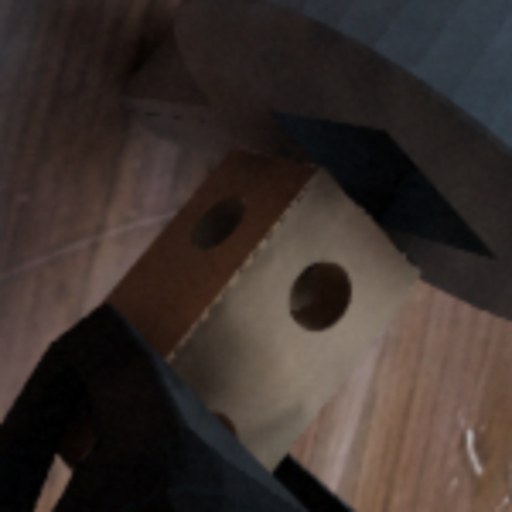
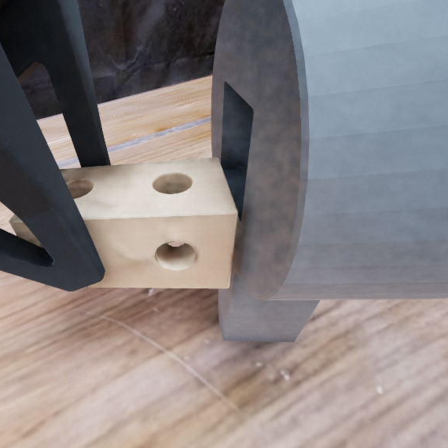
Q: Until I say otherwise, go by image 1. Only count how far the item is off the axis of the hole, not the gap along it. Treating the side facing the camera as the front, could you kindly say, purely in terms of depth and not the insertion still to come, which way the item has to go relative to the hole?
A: Toward the front
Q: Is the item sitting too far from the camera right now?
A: Yes
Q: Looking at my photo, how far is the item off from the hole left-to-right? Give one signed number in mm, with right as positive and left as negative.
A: -5 mm
